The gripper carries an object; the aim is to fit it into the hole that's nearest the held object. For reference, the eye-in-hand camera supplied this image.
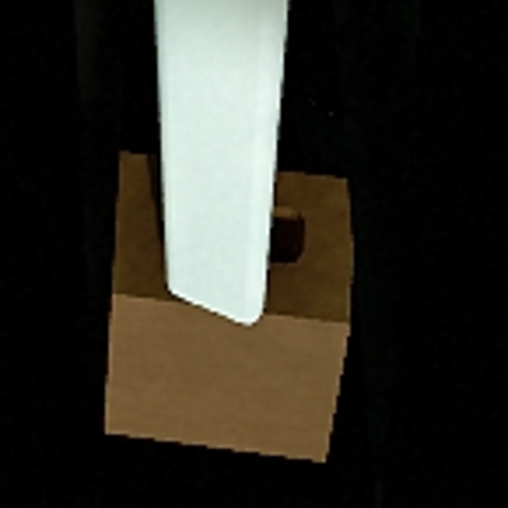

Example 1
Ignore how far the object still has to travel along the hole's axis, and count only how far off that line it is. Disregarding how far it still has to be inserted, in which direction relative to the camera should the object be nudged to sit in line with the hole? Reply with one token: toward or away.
away

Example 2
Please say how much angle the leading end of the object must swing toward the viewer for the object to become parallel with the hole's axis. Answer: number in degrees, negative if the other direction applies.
5

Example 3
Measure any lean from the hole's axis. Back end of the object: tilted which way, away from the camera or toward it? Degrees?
Toward the camera, 5°

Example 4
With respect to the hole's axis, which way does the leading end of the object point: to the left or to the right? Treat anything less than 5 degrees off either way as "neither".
neither

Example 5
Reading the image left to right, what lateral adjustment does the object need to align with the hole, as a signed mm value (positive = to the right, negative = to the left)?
+2.4 mm

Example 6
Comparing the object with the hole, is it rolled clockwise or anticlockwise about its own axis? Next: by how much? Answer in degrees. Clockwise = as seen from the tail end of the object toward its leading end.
15 degrees clockwise

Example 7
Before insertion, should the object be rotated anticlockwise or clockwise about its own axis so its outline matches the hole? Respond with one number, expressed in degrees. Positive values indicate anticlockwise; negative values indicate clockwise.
15
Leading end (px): (215, 290)
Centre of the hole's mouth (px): (248, 230)
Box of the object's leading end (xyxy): [167, 258, 264, 323]
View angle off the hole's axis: 24 degrees
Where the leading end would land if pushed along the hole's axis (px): (214, 303)
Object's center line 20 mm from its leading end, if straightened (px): (221, 174)
